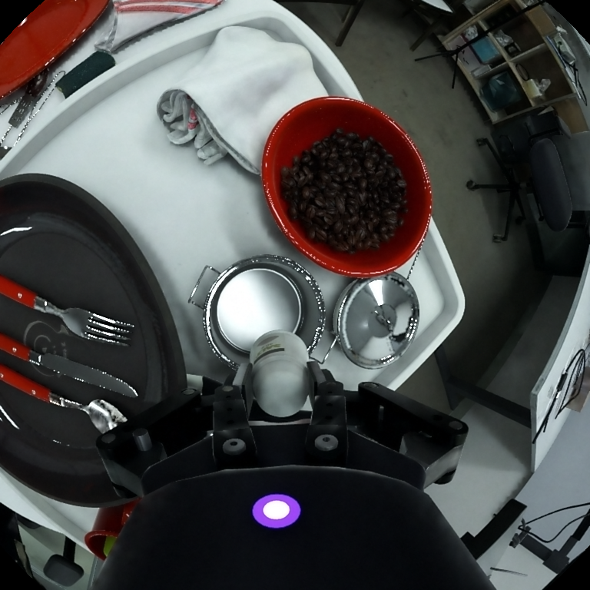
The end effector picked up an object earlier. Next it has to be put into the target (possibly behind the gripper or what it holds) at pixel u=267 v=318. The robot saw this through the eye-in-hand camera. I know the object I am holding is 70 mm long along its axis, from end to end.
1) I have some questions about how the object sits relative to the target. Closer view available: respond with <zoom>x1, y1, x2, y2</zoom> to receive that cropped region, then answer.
<zoom>130, 200, 400, 470</zoom>
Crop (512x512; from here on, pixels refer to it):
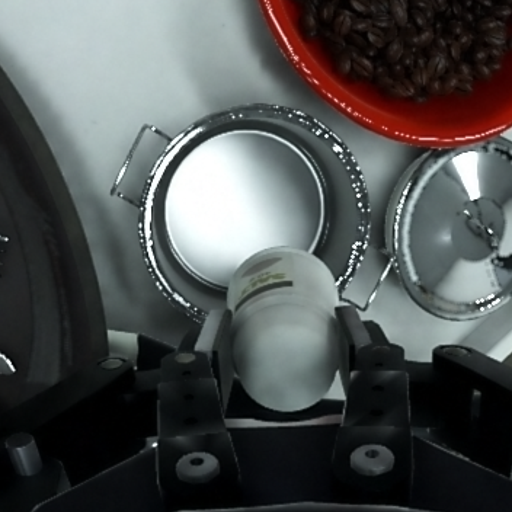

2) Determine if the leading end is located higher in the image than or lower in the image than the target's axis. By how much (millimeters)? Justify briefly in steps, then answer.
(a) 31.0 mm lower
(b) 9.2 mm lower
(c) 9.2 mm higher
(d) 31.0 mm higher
Leading end at (282, 299), target at (259, 225)
Gap along the axis ≈ 6.6 mm
Pushed straight in, it lands at (279, 294)
Its miss has a component of 70.9 px down in the image
Scale that way ≈ 2.29 px/mm
Offset = 70.9 / 2.29 = 31.0 mm
Final answer: a

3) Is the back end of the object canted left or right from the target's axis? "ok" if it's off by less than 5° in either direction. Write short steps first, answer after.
Leading end at (282, 299)
50 mm back along its center line: (286, 348)
If it were straight, that would be at (319, 347)
The difference has a component of 32.5 px left
At about 2.99 px/mm, that's 32.5 / 2.99 = 10.9 mm
Its back end leans asin(10.9 / 50) = 13° that way, so its leading end points right
Final answer: Left

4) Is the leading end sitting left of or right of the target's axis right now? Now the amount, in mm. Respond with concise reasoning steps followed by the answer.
Leading end at (282, 299), target at (259, 225)
Gap along the axis ≈ 6.6 mm
Pushed straight in, it lands at (279, 294)
Its miss has a component of 17.9 px right
Scale that way ≈ 2.33 px/mm
Offset = 17.9 / 2.33 = 7.7 mm
Final answer: Right, 7.7 mm

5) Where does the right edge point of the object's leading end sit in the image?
(337, 297)

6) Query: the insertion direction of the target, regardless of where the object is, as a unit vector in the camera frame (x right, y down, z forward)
[-0.29, -0.10, 0.95]

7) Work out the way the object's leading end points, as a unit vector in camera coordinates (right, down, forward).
[-0.08, -0.09, 0.99]

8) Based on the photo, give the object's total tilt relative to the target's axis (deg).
13°
